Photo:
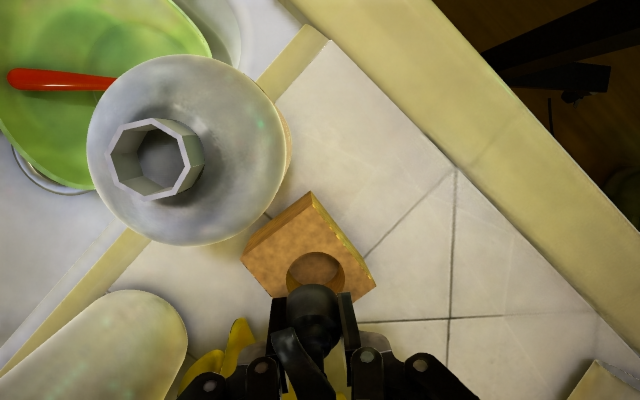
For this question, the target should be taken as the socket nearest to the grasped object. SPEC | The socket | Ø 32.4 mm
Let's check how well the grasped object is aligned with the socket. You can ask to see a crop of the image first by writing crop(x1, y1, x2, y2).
crop(220, 170, 450, 400)
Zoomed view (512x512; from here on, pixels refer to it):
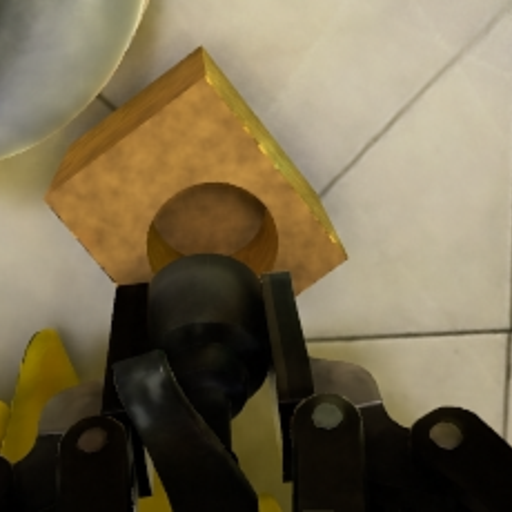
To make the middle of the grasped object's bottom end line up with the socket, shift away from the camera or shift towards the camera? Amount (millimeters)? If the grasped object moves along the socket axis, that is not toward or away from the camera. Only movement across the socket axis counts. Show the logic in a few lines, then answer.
Leading end at [204, 298], socket at [212, 245]
Gap along the axis ≈ 16.6 mm
Pushed straight in, it lands at [202, 268]
Its miss has a component of 21.8 px away from the camera
Scale that way ≈ 3.85 px/mm
Offset = 21.8 / 3.85 = 5.7 mm
Final answer: towards, 5.7 mm
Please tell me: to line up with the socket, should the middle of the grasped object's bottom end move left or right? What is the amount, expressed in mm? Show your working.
Leading end at [204, 298], socket at [212, 245]
Gap along the axis ≈ 16.6 mm
Pushed straight in, it lands at [202, 268]
Its miss has a component of 12.2 px left
Scale that way ≈ 4.08 px/mm
Offset = 12.2 / 4.08 = 3.0 mm
Final answer: right, 3.0 mm
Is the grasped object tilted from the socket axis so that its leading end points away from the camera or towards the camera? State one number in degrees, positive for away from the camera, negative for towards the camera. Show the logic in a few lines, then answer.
Leading end at [204, 298]
50 mm back along its center line: [216, 498]
If it were straight, that would be at [211, 432]
The difference has a component of 73.8 px away from the camera
At about 5.29 px/mm, that's 73.8 / 5.29 = 14.0 mm
Its rear end leans asin(14.0 / 50) = 16° that way, so its leading end points towards the camera
Final answer: -16
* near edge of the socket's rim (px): [208, 182]
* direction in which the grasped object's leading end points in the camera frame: [-0.06, -0.44, 0.89]
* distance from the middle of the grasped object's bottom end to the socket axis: 6.4 mm
